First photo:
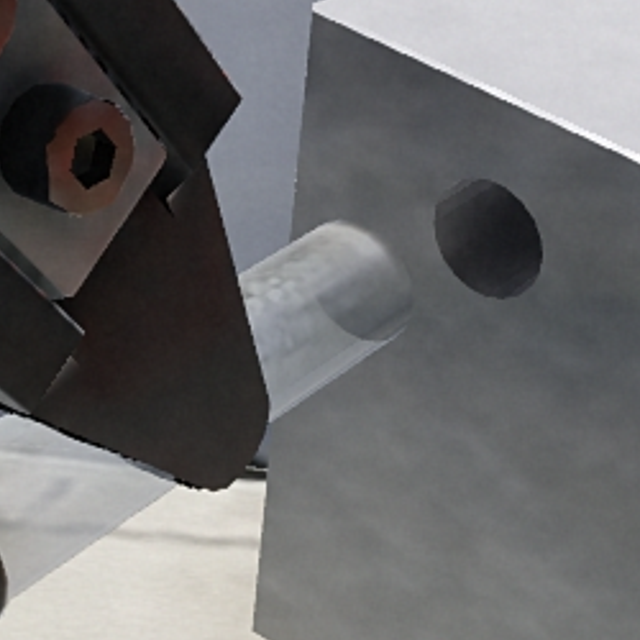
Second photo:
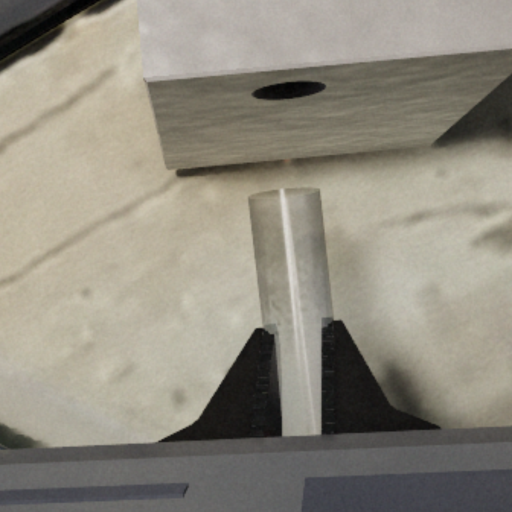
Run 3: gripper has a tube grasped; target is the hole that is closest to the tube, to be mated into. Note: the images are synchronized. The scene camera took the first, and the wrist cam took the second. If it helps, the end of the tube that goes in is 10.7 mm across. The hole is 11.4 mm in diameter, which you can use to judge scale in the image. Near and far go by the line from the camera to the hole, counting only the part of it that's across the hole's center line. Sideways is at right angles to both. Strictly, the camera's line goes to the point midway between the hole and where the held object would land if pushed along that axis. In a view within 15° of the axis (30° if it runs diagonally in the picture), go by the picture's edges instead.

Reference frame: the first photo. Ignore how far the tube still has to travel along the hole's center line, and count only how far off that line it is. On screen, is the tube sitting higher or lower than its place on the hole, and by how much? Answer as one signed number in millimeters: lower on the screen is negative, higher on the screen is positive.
+2.9 mm
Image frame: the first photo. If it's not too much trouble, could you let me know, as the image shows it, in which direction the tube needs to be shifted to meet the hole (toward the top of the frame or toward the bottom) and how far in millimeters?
Toward the bottom of the frame, 2.9 mm
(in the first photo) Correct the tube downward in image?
Yes
